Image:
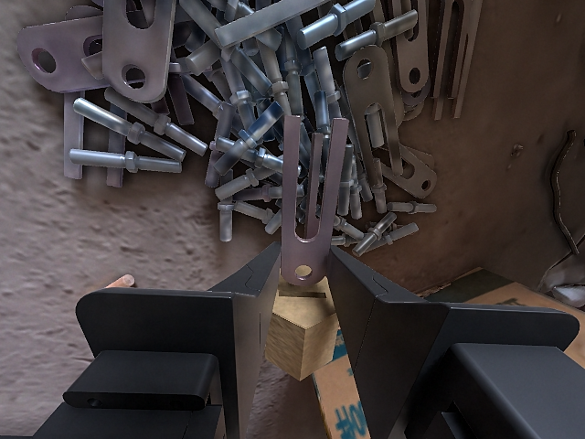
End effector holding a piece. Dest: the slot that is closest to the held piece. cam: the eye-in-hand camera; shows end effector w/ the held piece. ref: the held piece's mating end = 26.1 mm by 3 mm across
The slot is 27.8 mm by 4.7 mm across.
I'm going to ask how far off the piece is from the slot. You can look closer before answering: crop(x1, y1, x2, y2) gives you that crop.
crop(160, 80, 400, 320)
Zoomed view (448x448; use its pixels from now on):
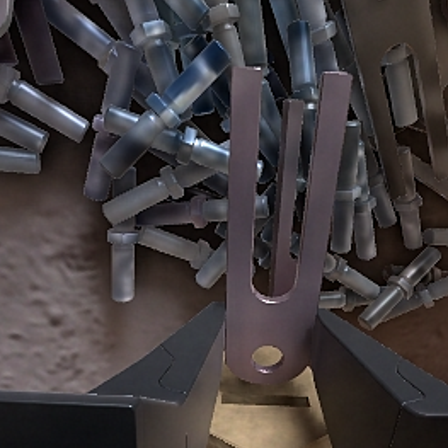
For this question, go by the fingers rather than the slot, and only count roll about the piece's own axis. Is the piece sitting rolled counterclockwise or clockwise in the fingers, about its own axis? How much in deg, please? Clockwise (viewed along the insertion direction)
counterclockwise, 0.2 degrees
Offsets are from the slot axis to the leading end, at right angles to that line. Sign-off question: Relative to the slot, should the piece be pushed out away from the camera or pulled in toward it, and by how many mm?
In toward the camera, 1.9 mm
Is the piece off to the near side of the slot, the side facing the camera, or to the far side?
far
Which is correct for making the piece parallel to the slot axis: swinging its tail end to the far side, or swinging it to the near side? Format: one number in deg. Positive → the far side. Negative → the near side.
4.3
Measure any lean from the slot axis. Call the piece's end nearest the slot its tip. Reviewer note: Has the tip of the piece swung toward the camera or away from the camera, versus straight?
The tip has swung 4.3° away from the camera.
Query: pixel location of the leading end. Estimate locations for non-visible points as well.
(264, 381)
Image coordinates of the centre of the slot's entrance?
(265, 400)
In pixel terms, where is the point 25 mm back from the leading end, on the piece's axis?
(270, 313)
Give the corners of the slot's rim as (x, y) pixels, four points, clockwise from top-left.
(221, 393), (308, 396), (310, 407), (220, 403)
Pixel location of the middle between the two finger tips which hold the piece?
(260, 320)
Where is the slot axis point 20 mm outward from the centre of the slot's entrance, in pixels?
(270, 345)
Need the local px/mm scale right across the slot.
3.2
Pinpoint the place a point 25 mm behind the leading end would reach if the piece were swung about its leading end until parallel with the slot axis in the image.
(271, 310)
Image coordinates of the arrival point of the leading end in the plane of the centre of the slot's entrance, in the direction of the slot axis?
(263, 395)
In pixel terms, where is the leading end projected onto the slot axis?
(266, 385)
